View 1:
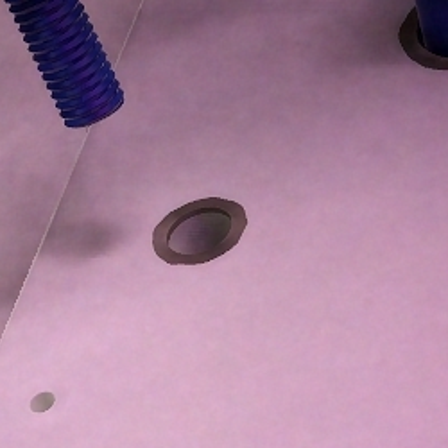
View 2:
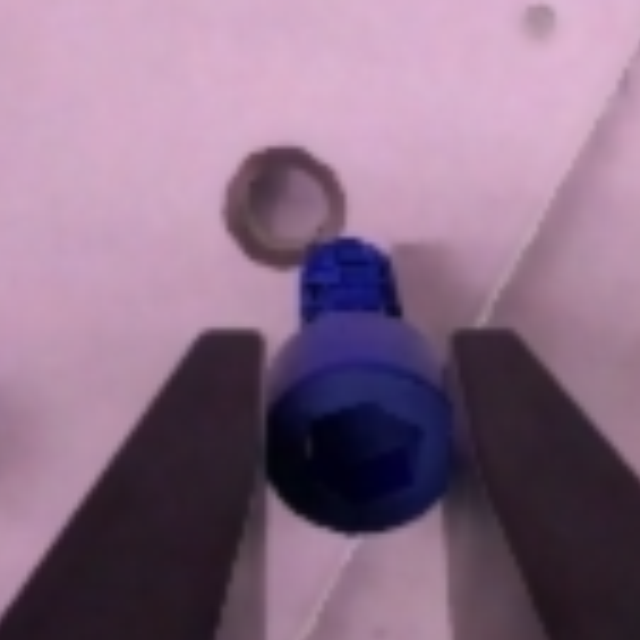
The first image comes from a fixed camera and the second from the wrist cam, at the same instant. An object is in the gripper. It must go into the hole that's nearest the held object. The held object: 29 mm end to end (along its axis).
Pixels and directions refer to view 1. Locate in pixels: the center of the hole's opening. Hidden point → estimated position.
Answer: [198, 230]
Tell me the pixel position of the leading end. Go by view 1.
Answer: [95, 112]
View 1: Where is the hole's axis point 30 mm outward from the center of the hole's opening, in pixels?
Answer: [122, 43]
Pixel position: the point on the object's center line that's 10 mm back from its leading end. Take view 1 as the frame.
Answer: [63, 39]
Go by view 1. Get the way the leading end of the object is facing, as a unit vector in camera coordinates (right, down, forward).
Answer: [0.42, 0.77, 0.48]
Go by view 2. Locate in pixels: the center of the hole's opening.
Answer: [285, 209]
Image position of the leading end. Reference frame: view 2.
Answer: [346, 280]
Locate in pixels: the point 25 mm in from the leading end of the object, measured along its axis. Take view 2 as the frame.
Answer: [354, 426]
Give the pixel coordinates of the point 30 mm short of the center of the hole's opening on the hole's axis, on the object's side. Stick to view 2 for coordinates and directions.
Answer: [267, 251]
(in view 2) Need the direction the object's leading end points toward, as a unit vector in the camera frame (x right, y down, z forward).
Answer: [-0.02, -0.41, 0.91]
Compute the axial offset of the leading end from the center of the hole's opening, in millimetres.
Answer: 20.4 mm
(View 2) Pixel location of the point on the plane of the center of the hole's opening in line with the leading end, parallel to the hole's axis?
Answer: [345, 247]
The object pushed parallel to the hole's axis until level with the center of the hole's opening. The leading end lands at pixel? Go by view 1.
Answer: [148, 231]
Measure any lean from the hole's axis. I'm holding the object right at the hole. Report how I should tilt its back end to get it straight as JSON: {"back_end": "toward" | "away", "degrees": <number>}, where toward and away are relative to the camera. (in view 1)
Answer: {"back_end": "toward", "degrees": 13}
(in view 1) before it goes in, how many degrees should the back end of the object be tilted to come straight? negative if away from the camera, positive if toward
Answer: +13°
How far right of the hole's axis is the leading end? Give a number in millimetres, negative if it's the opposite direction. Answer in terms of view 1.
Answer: -6.1
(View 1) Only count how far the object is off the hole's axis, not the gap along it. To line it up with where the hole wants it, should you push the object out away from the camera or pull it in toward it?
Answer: Pull in
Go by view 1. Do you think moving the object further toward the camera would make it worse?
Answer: No
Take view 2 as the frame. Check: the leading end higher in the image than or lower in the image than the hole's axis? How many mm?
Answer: Lower, 3.9 mm
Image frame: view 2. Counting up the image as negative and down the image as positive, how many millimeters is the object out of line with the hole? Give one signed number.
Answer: +3.9 mm
